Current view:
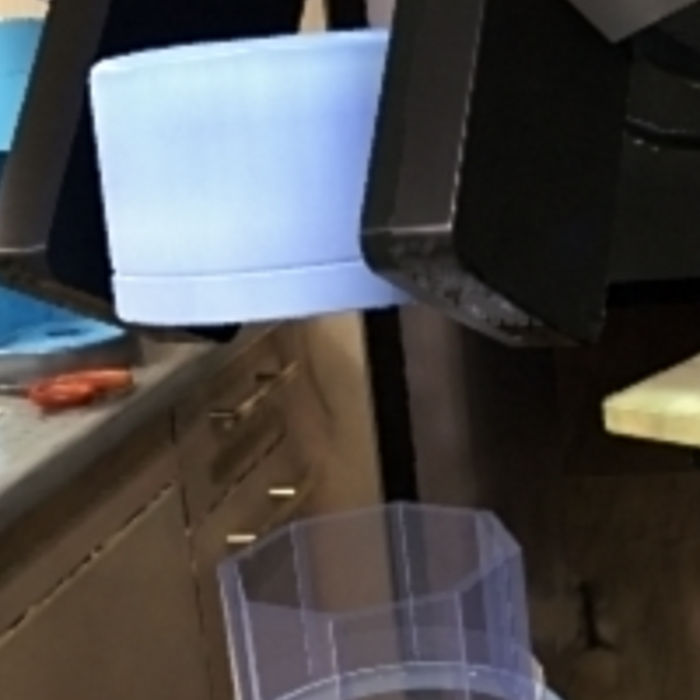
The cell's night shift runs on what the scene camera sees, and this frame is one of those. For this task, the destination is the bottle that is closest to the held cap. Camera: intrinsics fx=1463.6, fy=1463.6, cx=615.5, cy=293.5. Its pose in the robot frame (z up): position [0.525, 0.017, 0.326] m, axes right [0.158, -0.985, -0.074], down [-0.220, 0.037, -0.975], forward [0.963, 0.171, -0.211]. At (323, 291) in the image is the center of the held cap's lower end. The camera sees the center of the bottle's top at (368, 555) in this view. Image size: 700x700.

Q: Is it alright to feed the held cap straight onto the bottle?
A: Not yet. Tilt the held cap's tail end 5° nearer to the camera, pivoting on its lower end. Then guide it straight on.
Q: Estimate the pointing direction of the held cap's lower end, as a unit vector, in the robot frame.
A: [-0.08, -0.04, -1.00]
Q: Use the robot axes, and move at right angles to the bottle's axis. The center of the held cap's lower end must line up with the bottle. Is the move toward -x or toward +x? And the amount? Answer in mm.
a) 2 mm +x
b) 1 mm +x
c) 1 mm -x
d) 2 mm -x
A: a
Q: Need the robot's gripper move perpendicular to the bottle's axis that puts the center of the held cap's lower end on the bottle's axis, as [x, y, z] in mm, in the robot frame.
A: [1.6, -0.5, 0.0]
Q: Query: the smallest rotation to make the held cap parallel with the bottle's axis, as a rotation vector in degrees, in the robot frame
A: [2, -5, 0]
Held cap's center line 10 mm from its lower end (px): (307, 161)
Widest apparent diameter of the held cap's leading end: 404 px
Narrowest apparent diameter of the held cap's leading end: 42 px
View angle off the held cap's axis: 84°
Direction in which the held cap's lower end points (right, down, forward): [0.10, 0.99, 0.13]
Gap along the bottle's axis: 22 mm
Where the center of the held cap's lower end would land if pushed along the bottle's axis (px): (356, 563)
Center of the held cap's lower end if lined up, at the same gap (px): (337, 287)
